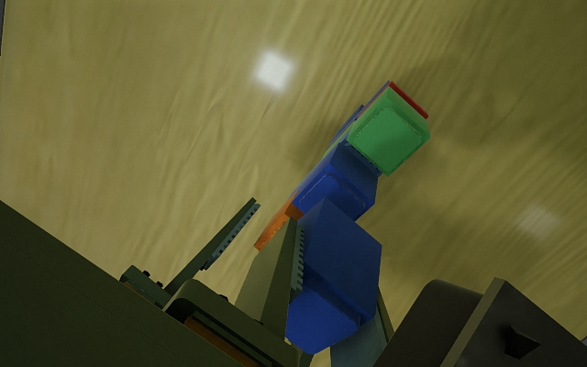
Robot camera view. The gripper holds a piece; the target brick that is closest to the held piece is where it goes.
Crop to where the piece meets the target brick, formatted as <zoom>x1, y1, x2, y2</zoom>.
<zoom>220, 107, 480, 367</zoom>
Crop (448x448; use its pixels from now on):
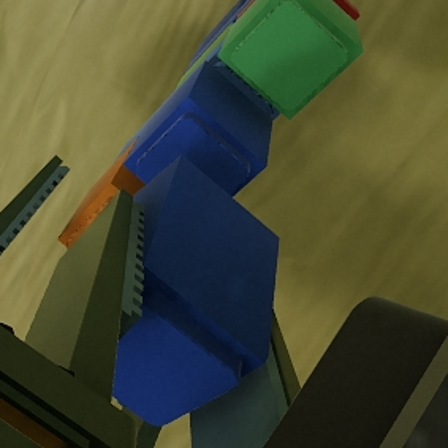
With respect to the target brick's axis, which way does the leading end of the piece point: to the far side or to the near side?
Near side
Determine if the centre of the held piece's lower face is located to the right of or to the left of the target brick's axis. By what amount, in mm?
Right, 4 mm
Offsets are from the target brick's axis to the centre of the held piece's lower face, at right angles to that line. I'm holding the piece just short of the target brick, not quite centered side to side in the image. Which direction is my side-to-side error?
Rightward.
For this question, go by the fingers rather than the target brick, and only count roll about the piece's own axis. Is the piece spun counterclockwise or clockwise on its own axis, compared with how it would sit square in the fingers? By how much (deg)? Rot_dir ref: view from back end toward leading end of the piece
Clockwise, 2 degrees
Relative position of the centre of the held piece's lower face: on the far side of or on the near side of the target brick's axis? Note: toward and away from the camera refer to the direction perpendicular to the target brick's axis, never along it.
Near side
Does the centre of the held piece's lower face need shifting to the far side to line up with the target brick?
Yes
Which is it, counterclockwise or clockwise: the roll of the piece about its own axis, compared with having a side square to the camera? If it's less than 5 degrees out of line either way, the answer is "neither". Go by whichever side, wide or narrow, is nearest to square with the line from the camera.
Clockwise
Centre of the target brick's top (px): [190, 172]
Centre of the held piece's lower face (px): [187, 230]
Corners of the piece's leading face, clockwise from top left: [100, 223], [181, 153], [280, 237], [192, 297]
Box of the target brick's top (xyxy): [129, 112, 254, 227]
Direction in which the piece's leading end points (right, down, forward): [0.25, -0.51, 0.83]
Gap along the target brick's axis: 38 mm
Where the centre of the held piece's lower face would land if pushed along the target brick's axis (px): [207, 166]
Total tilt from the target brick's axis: 8 degrees
